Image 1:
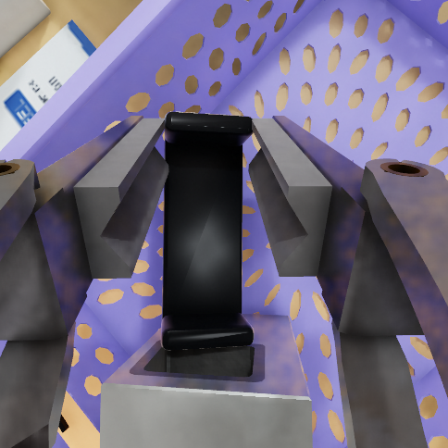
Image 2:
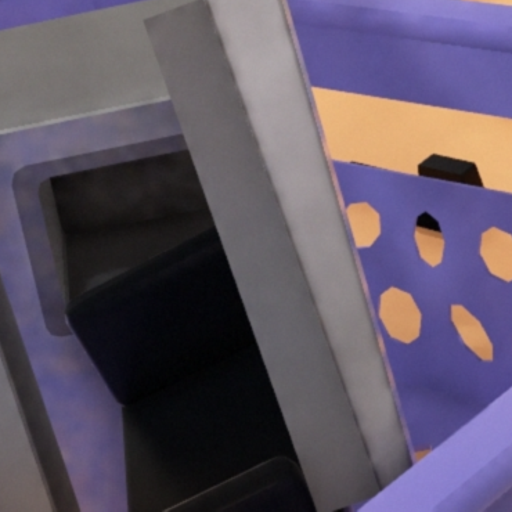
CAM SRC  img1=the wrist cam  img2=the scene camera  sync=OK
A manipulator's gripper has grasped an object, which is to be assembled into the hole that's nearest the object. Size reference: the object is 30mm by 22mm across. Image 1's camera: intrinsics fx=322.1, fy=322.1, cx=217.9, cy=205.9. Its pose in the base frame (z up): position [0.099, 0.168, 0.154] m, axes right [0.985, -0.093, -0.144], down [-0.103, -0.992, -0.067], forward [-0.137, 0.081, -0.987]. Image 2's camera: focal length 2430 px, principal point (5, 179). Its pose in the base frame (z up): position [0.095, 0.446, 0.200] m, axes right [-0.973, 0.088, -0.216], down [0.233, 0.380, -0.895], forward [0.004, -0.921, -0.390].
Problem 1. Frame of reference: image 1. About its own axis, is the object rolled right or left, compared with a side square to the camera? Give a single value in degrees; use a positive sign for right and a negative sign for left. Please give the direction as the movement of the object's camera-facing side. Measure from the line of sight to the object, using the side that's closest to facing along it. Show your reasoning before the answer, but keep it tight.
Across its leading end, its midline runs from (161, 340) to (246, 336)
Square to the camera, that would run from (161, 338) to (247, 337)
So it's rolled about 7° right
=> 7
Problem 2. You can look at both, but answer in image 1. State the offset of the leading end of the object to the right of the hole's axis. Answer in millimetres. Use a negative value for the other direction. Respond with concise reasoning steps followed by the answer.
Leading end at (205, 338), hole at (203, 357)
Gap along the axis ≈ 1.3 mm
Pushed straight in, it lands at (205, 342)
Its miss has a component of 1.9 px right
Scale that way ≈ 3.07 px/mm
Offset = 1.9 / 3.07 = 0.6 mm
=> 0.6
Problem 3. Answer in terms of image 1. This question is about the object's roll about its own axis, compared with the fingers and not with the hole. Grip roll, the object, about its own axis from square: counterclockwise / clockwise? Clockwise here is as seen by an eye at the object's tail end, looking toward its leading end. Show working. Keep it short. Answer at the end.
Across its leading end, its midline runs from (161, 340) to (246, 336)
Square in the fingers, that would run from (161, 338) to (247, 338)
So it's rolled about 8° counterclockwise
=> Counterclockwise
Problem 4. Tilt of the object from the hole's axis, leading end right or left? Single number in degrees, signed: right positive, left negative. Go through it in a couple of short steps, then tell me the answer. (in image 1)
Leading end at (205, 338)
50 mm back along its center line: (206, 194)
If it were straight, that would be at (204, 194)
The difference has a component of 1.6 px right
At about 2.81 px/mm, that's 1.6 / 2.81 = 0.6 mm
Its tail end leans asin(0.6 / 50) = 1° that way, so its leading end points left
=> -1
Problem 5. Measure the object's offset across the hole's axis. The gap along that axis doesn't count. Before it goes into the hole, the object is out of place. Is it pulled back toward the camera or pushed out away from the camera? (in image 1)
Pushed out
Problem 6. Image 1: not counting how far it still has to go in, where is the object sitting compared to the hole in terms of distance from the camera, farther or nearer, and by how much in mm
farther, 13.4 mm
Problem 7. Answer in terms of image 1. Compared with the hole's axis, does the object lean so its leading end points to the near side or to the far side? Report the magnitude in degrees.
1° to the far side
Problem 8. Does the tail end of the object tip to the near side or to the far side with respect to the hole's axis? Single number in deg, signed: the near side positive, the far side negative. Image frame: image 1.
1
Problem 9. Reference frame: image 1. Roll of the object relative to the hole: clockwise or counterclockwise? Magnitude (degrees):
17° counterclockwise
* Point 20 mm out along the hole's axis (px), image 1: (203, 290)
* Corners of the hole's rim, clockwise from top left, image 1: (165, 342), (254, 346), (252, 377), (141, 370)
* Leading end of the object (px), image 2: (187, 312)
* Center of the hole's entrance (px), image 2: (156, 229)
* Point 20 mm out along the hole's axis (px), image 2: (165, 291)
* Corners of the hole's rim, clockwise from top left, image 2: (34, 180), (248, 136), (275, 278), (67, 319)
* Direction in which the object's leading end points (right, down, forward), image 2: [0.02, -0.39, 0.92]
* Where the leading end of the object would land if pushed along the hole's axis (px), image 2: (187, 308)
